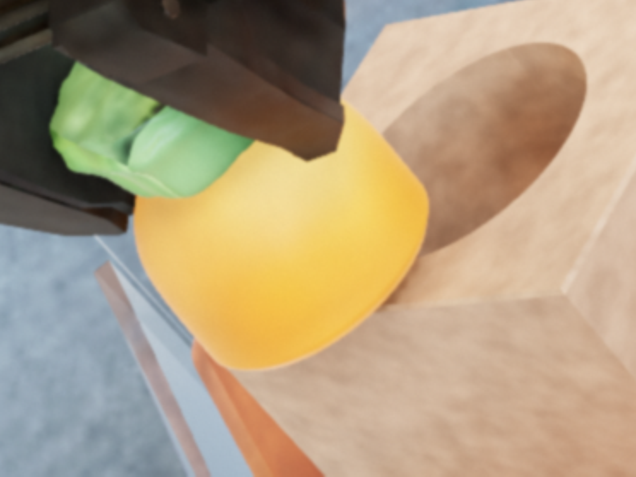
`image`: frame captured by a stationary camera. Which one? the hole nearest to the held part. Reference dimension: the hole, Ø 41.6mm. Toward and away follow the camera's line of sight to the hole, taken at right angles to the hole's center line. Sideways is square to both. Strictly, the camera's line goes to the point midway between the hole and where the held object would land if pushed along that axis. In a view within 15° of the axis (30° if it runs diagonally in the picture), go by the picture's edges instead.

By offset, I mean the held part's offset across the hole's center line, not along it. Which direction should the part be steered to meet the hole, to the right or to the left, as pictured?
It should be steered to the right.
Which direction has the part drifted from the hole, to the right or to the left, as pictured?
It has drifted to the left.
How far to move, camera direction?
3.5 mm away from the camera.
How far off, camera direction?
3.5 mm too close to the camera.
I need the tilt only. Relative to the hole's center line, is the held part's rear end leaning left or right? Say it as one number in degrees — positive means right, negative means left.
1
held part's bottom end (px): (322, 277)
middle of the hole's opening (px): (460, 150)
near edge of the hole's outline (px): (510, 203)
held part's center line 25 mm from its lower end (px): (215, 148)
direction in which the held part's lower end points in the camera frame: [0.54, 0.71, 0.45]
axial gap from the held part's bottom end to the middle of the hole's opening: 0.8 mm
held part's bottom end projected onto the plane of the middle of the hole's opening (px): (326, 281)
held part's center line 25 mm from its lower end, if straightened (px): (212, 151)
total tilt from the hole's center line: 1°
